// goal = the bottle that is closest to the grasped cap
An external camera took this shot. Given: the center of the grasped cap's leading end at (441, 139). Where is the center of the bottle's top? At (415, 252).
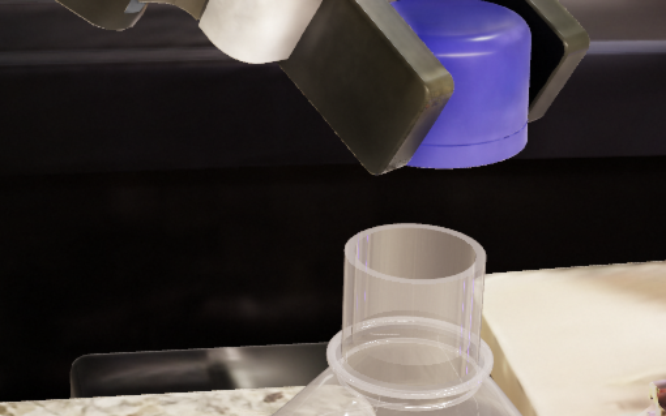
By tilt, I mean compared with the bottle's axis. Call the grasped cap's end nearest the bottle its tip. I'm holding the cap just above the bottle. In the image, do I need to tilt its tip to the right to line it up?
No
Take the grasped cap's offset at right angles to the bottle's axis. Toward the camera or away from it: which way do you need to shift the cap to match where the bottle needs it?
Toward
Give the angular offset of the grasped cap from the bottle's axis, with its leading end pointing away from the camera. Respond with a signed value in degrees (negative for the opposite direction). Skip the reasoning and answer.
-3
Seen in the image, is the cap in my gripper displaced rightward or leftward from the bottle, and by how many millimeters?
Rightward, 3.3 mm
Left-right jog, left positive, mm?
3.3 mm
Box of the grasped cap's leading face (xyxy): [355, 112, 527, 169]
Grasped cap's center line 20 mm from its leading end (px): (442, 28)
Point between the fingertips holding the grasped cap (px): (490, 109)
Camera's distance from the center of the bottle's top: 36.2 cm
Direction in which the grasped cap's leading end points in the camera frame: [-0.02, 0.91, 0.41]
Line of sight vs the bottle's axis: 65°
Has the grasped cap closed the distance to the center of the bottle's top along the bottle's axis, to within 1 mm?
No
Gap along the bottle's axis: 21.1 mm
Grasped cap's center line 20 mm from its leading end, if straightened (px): (448, 30)
